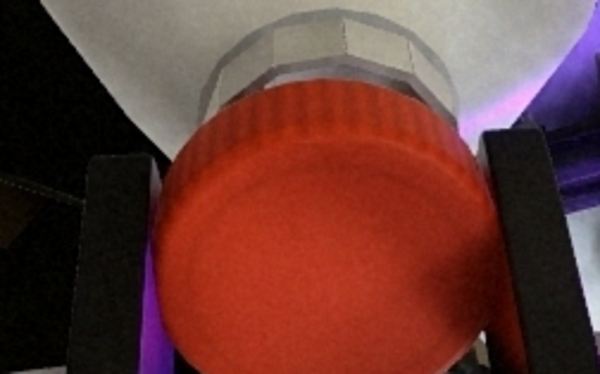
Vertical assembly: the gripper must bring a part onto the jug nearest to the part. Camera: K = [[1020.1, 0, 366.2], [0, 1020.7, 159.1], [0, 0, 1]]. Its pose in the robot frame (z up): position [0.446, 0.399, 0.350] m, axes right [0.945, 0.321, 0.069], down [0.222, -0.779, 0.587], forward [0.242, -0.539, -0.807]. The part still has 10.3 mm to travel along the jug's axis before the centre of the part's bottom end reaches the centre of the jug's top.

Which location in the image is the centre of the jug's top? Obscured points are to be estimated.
(334, 169)
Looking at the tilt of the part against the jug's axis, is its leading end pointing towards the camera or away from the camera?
Away
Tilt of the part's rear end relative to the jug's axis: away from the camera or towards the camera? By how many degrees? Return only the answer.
Towards, 5.2°
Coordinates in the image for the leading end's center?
(324, 220)
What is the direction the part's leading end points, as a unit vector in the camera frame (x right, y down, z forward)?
[-0.08, -0.51, 0.86]
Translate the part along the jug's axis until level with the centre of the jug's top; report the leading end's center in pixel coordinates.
(321, 170)
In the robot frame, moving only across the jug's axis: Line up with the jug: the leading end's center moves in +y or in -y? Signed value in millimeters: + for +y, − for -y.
0.5
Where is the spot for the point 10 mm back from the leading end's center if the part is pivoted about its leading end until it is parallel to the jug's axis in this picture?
(327, 276)
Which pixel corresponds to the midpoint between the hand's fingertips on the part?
(321, 186)
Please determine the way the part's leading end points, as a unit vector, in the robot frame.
[0.02, -0.09, -1.00]
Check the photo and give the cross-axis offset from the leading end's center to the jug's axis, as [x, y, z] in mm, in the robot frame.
[1.5, 0.5, 0.0]
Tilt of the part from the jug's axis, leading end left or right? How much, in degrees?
Left, 0.8°
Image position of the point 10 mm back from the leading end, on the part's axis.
(328, 270)
